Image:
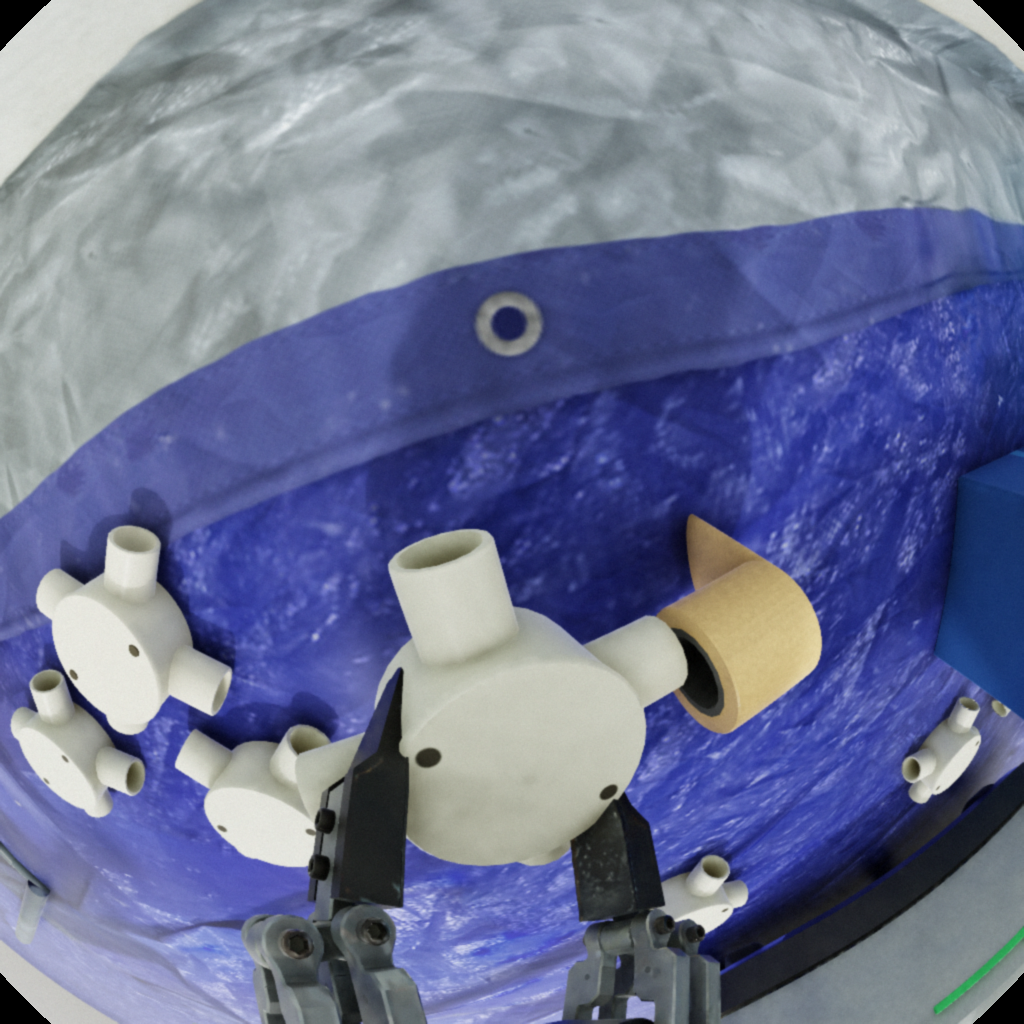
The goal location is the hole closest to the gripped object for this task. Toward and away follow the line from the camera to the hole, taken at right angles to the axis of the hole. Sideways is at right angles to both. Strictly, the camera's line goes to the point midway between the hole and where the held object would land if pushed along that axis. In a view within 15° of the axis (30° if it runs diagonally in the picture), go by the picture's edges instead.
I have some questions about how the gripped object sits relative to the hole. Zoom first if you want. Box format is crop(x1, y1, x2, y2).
crop(270, 460, 770, 960)
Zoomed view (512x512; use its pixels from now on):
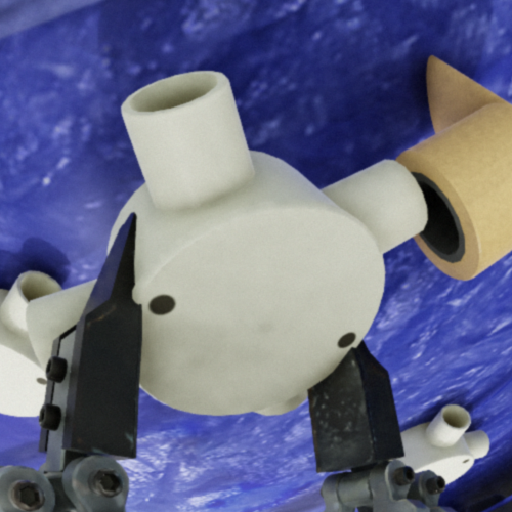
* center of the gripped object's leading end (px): (402,195)
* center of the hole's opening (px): (432,218)
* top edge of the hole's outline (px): (411,181)
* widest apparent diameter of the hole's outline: 83 px
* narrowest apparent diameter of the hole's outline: 35 px
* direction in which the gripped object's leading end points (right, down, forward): [0.91, -0.31, 0.28]
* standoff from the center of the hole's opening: 4 mm
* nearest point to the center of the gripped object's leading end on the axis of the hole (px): (420,225)
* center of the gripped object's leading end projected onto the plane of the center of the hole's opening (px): (414,189)
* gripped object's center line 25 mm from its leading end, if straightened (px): (330,234)
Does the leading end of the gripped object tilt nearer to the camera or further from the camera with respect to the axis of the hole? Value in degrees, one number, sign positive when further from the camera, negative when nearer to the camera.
4.5
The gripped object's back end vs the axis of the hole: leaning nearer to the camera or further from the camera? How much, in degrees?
4.5° nearer
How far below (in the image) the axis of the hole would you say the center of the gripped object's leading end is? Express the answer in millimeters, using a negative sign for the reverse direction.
-10
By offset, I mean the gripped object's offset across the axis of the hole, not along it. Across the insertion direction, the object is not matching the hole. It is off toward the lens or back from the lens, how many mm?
Back from the lens, 1 mm.
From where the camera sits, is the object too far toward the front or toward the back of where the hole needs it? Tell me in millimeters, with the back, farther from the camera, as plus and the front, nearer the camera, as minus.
+1 mm
